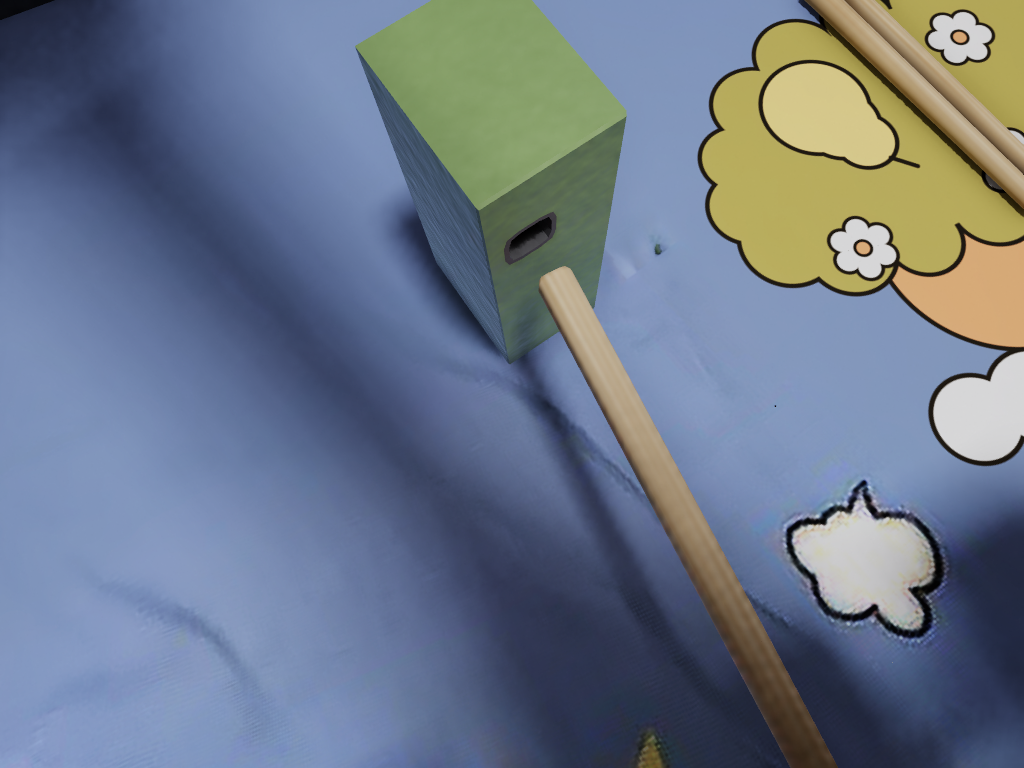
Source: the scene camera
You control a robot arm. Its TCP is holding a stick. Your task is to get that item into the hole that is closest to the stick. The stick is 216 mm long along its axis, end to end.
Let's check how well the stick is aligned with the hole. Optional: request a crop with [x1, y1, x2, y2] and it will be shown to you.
[450, 160, 670, 380]
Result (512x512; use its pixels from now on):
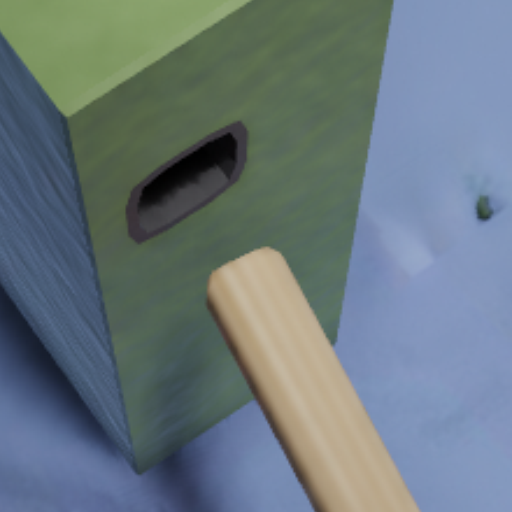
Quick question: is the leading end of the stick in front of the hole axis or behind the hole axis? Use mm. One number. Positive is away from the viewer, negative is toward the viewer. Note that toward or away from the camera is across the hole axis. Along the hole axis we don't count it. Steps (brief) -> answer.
Leading end at (238, 269), hole at (187, 184)
Gap along the axis ≈ 6.5 mm
Pushed straight in, it lands at (188, 204)
Its miss has a component of 16.6 px away from the viewer
Scale that way ≈ 5.05 px/mm
Offset = 16.6 / 5.05 = 3.3 mm
=> 3.3
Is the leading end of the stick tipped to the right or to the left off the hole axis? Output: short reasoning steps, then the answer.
Leading end at (238, 269)
10 mm back along its center line: (299, 384)
If it were straight, that would be at (316, 372)
The difference has a component of 20.9 px to the left
At about 13.69 px/mm, that's 20.9 / 13.69 = 1.5 mm
Its back end leans asin(1.5 / 10) = 9° that way, so its leading end points to the right
=> Right
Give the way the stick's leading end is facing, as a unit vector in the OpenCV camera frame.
[-0.44, -0.88, 0.19]
